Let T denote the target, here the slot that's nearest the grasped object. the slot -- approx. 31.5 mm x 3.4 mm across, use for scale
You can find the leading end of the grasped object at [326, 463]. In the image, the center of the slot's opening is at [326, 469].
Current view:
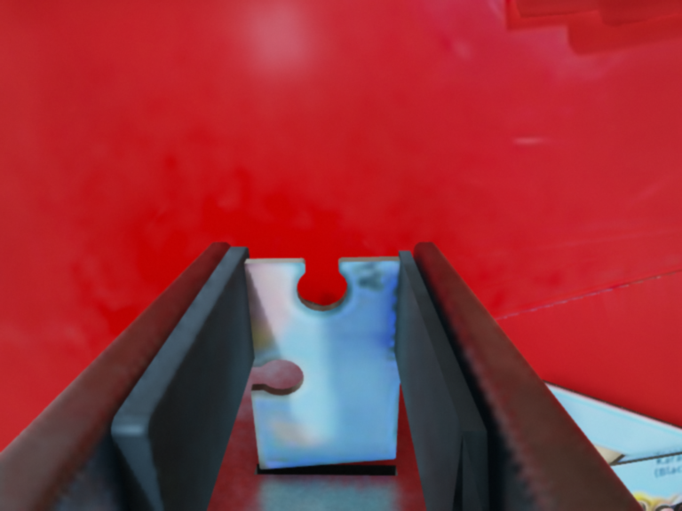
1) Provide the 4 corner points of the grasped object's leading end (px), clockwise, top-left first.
[260, 462], [391, 456], [392, 463], [259, 469]
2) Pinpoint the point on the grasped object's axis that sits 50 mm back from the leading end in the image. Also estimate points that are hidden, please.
[326, 260]
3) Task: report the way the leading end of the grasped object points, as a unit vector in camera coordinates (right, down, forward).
[-0.01, 0.90, 0.43]
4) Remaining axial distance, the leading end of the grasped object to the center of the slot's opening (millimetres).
2.0 mm
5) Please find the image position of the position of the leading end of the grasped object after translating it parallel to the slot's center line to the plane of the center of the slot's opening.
[326, 471]
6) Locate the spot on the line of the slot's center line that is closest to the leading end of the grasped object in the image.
[326, 461]
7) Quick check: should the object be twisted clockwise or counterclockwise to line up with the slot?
clockwise
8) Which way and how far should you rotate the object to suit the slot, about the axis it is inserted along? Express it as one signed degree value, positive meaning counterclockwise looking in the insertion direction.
-3.2°
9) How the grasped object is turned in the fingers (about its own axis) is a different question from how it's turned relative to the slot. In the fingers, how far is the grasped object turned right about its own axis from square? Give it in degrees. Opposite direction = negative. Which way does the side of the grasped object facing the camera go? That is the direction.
3.4
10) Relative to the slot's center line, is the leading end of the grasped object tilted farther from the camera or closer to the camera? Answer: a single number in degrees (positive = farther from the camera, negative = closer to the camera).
15.5
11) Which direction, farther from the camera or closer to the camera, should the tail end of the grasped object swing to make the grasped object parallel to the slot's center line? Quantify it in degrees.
farther, 15.5°
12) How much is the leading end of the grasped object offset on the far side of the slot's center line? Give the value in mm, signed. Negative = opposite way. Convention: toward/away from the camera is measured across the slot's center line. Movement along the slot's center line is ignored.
-0.5
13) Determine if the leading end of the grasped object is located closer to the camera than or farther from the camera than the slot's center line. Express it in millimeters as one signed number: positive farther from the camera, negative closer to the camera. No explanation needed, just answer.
-0.5
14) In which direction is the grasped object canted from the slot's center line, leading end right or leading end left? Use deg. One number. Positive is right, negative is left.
0.5
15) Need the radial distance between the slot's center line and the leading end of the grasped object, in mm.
0.5 mm
